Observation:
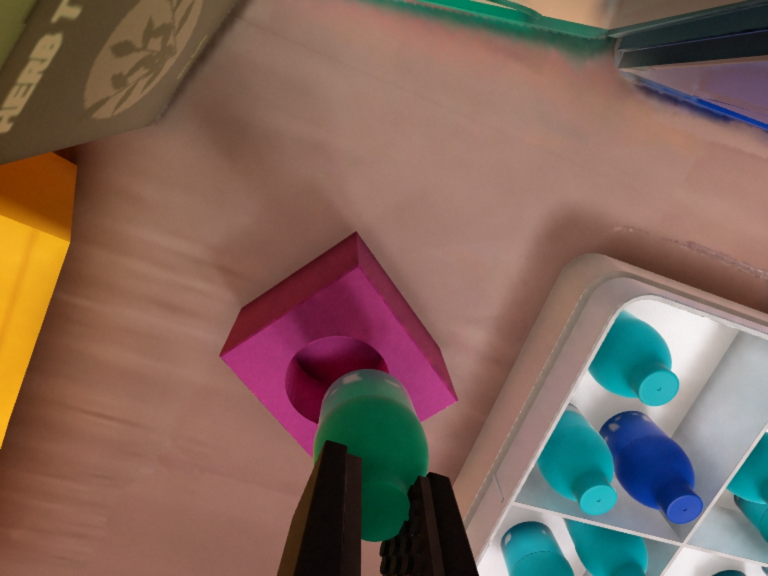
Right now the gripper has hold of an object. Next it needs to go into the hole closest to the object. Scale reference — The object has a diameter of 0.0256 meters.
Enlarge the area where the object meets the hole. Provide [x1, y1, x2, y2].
[200, 196, 580, 576]
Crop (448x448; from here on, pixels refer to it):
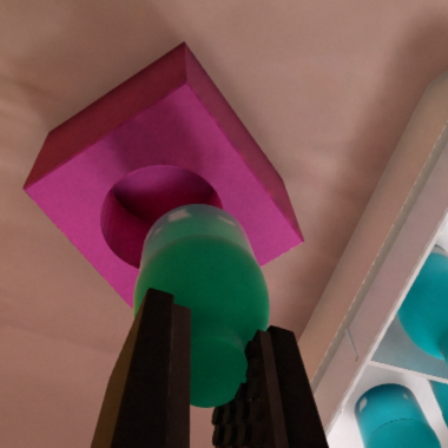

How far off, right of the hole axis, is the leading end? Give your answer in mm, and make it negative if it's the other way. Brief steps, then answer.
Leading end at (196, 252), hole at (162, 220)
Gap along the axis ≈ 21.8 mm
Pushed straight in, it lands at (193, 203)
Its miss has a component of 31.0 px right
Scale that way ≈ 3.95 px/mm
Offset = 31.0 / 3.95 = 7.8 mm
So: 7.8

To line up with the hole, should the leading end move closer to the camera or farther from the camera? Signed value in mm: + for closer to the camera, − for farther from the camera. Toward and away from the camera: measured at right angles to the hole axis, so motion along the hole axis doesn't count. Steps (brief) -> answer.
Leading end at (196, 252), hole at (162, 220)
Gap along the axis ≈ 21.8 mm
Pushed straight in, it lands at (193, 203)
Its miss has a component of 16.8 px closer to the camera
Scale that way ≈ 3.45 px/mm
Offset = 16.8 / 3.45 = 4.9 mm
So: -4.9

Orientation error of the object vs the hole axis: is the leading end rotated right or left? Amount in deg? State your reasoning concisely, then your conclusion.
Leading end at (196, 252)
30 mm back along its center line: (204, 333)
If it were straight, that would be at (202, 349)
The difference has a component of 2.4 px right
At about 5.72 px/mm, that's 2.4 / 5.72 = 0.4 mm
Its tail end leans asin(0.4 / 30) = 1° that way, so its leading end points left
So: 1 degree left

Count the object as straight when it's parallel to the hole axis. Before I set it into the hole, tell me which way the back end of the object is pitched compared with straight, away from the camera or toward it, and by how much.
Toward the camera by 6°
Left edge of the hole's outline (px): (99, 222)
